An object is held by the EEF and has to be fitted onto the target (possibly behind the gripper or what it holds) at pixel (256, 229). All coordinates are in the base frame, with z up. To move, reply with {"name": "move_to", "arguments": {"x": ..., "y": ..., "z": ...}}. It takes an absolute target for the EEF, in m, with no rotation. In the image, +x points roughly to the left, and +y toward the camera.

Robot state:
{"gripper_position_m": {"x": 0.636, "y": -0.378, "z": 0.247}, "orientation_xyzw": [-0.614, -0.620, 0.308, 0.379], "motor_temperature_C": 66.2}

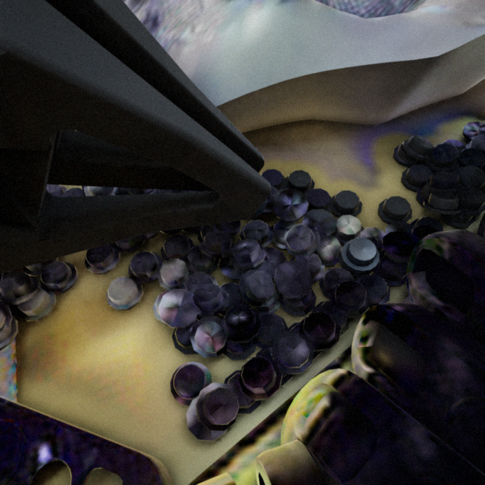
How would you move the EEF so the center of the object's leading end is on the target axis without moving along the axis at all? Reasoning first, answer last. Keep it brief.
Now at {"x": 0.636, "y": -0.378, "z": 0.247}
Move by {"x": -0.003, "y": 0.000, "z": 0.000}
x: 0.636 - 0.003 = 0.633
y: -0.378 + 0.000 = -0.378
z: 0.247 + 0.000 = 0.247
Answer: {"name": "move_to", "arguments": {"x": 0.633, "y": -0.378, "z": 0.247}}
